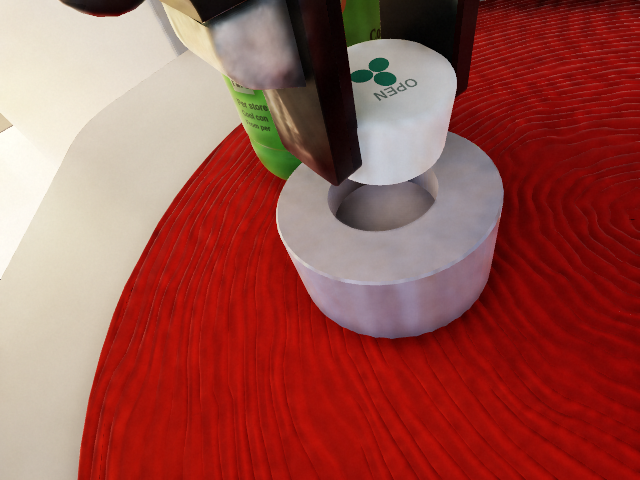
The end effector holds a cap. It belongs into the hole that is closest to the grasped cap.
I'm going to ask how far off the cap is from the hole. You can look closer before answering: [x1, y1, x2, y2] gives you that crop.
[250, 0, 490, 240]
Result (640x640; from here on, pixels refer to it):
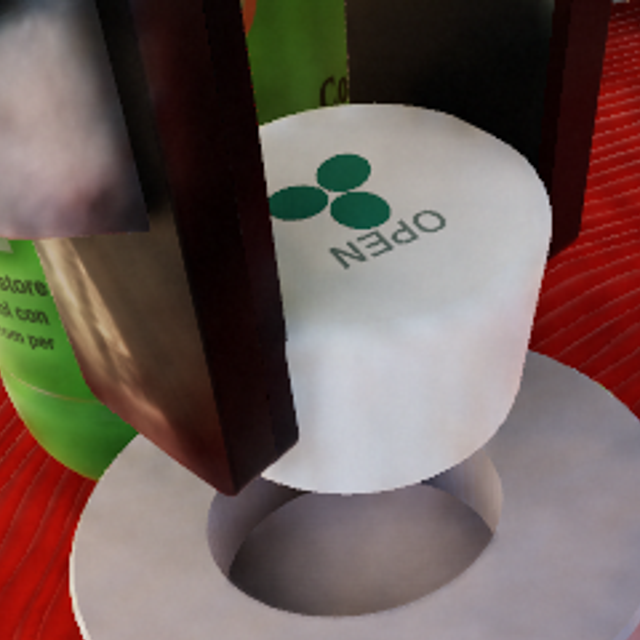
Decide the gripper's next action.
Tilt the cap's top 7 deg to the left and 8 deg further from the camera, pivoting on its lower end. Move the cap 1.9 mm to the left and 1.2 mm further from the camera. Then push it straight in.
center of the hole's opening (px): (348, 505)
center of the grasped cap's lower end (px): (348, 374)
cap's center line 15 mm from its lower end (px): (352, 232)
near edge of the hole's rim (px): (364, 615)
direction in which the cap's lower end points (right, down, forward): [0.12, 0.52, 0.85]
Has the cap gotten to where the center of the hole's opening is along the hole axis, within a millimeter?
no
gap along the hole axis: 17.2 mm
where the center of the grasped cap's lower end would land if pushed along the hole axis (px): (367, 509)
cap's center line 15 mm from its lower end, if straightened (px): (327, 220)
